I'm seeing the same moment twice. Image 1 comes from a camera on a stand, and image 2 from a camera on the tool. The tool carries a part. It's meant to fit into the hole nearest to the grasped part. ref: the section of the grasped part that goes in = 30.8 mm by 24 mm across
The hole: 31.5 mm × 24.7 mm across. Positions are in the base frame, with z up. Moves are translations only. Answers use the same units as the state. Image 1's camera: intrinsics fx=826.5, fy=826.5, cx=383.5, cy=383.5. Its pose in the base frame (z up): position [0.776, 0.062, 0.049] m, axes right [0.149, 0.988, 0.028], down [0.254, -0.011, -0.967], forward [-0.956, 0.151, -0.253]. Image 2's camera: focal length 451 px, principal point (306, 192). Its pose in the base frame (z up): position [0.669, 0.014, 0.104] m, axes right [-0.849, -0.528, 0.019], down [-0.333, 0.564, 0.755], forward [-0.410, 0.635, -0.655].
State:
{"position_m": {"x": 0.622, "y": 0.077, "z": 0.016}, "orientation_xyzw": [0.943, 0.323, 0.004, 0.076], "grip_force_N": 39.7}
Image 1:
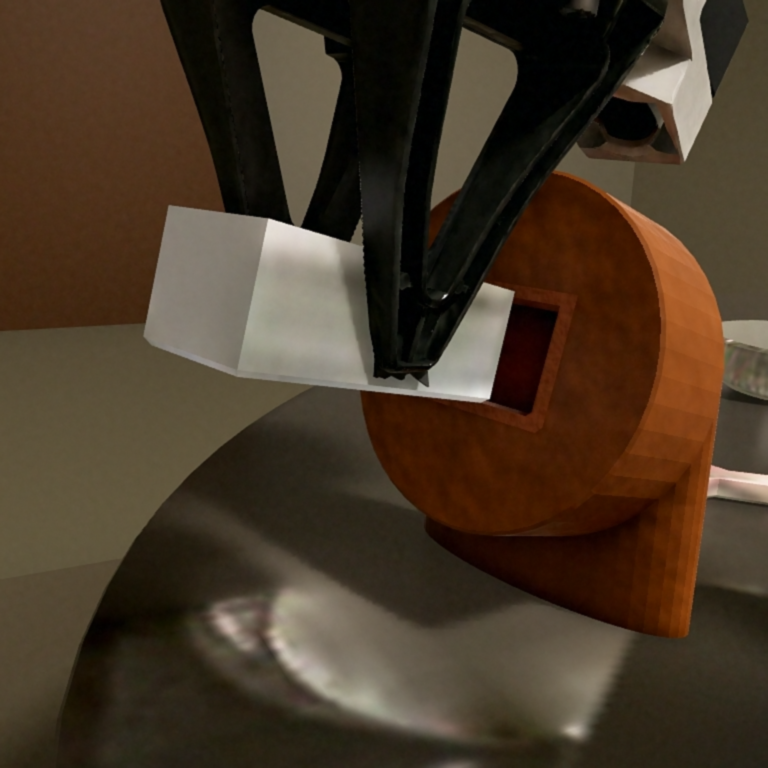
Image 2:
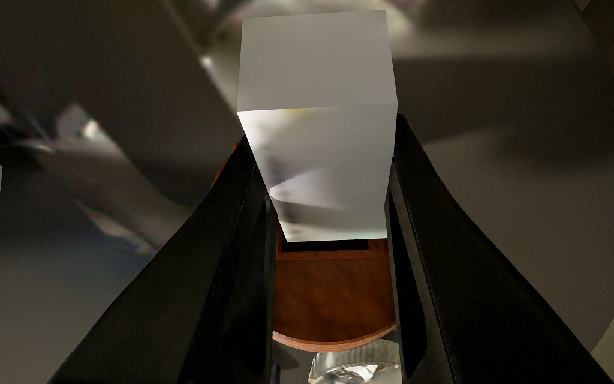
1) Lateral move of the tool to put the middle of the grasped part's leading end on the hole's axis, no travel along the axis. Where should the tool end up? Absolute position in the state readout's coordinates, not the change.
{"x": 0.625, "y": 0.079, "z": 0.016}
